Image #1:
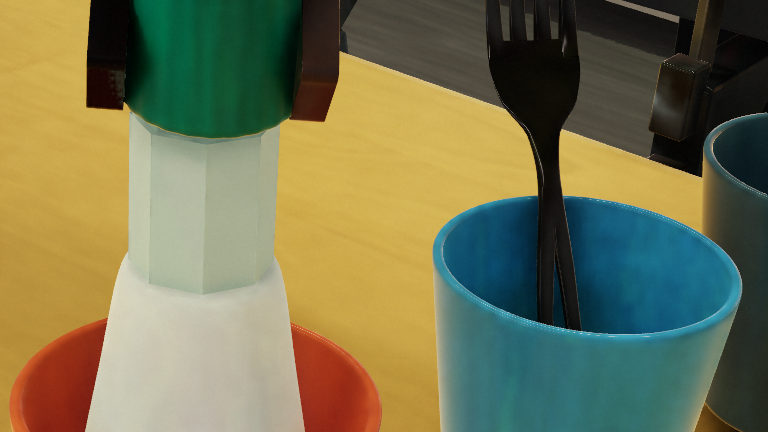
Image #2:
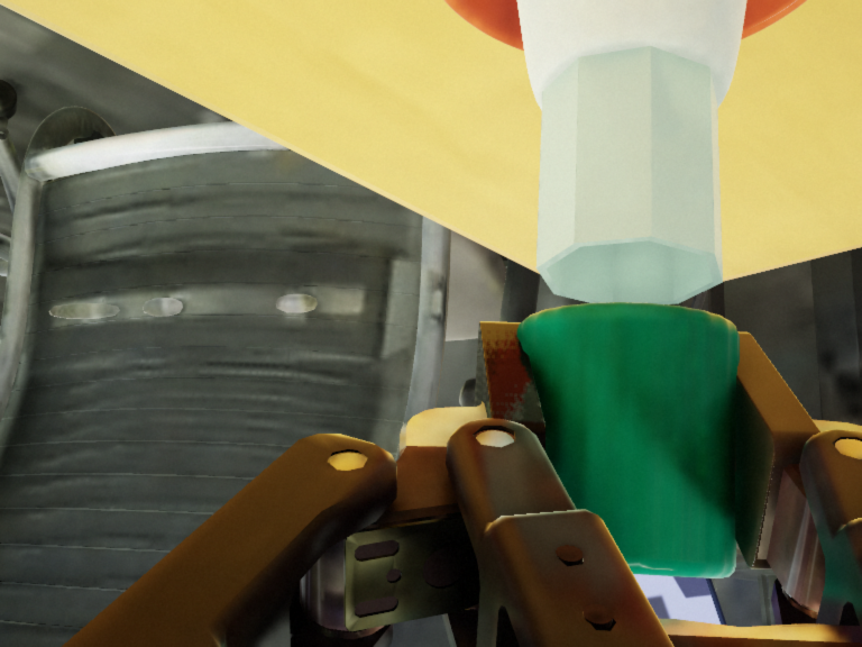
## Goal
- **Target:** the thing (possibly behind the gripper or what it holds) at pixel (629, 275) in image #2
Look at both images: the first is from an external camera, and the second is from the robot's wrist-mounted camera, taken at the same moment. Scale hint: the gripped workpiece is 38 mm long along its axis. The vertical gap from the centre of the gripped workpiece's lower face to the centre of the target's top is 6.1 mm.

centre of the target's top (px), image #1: [205, 114]
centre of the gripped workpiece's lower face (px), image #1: [210, 95]
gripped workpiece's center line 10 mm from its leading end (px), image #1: [212, 49]
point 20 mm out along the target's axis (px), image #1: [208, 16]
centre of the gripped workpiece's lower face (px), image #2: [626, 325]
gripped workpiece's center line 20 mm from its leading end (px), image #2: [623, 450]
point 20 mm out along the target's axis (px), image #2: [629, 399]
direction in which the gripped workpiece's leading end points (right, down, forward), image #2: [0.06, -0.98, 0.21]
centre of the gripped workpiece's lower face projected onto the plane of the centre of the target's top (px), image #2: [626, 289]
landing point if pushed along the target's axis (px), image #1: [209, 125]
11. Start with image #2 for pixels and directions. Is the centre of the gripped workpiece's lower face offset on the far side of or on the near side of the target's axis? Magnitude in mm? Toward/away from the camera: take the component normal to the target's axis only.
6 mm to the far side
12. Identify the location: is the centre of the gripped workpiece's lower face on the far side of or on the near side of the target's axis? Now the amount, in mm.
6 mm to the far side
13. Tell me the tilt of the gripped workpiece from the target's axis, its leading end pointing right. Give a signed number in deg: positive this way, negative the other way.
+1.1
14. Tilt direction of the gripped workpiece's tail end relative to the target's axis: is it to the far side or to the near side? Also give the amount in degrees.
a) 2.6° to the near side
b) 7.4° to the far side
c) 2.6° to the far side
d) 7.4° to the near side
b
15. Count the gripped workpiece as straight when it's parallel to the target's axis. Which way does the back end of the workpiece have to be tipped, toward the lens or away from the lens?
Toward the lens
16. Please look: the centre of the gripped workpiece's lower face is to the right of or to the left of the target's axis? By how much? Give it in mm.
1 mm left
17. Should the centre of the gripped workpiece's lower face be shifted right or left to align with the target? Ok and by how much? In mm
1 mm right
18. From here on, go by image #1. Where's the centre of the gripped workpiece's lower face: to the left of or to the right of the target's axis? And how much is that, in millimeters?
1 mm right
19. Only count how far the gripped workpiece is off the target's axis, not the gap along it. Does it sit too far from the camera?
No.
